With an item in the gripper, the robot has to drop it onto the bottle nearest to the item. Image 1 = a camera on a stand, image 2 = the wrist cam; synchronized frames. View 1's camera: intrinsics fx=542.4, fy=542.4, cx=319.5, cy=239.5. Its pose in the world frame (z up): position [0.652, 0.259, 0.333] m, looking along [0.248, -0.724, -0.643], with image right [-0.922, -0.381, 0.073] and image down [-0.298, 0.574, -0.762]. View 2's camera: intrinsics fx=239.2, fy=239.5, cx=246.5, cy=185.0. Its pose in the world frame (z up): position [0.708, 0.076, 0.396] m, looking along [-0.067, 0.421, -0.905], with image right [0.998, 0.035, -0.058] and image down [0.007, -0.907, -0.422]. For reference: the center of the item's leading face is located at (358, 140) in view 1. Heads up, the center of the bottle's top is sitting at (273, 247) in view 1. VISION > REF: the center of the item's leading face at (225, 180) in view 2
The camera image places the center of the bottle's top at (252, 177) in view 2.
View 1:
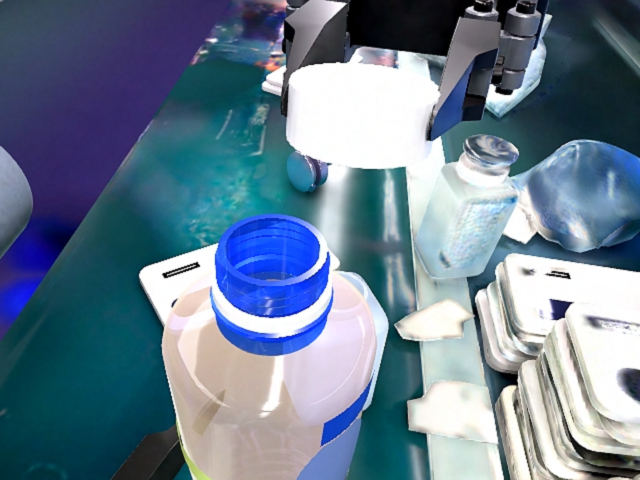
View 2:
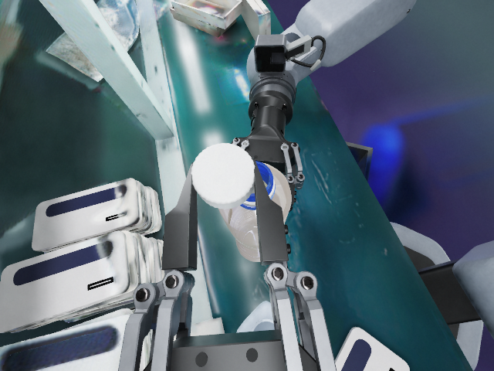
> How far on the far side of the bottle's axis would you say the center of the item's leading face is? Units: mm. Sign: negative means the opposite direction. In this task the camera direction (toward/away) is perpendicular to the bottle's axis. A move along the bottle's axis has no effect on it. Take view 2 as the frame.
-13.0
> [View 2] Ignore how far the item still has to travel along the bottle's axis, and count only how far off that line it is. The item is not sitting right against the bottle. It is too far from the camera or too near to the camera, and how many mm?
Too near to the camera, by 13.0 mm.
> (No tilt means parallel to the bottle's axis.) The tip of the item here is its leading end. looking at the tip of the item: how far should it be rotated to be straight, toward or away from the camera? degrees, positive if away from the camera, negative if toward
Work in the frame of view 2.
-9°
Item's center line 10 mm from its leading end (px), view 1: (363, 101)
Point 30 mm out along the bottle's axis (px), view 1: (275, 152)
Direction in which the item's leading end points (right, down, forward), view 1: [-0.07, 0.86, 0.51]
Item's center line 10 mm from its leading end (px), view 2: (224, 174)
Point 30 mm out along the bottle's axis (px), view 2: (250, 156)
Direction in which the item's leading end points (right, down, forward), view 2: [0.00, 0.28, 0.96]
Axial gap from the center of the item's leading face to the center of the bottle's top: 29.3 mm
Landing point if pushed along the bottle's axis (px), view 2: (231, 197)
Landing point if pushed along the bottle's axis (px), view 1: (346, 229)
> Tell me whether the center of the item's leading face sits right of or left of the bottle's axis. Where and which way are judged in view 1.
Right
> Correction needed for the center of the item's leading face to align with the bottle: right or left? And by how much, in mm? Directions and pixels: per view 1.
20.1 mm left
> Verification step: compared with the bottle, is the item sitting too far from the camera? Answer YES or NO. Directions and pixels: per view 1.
YES
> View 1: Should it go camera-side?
Yes.
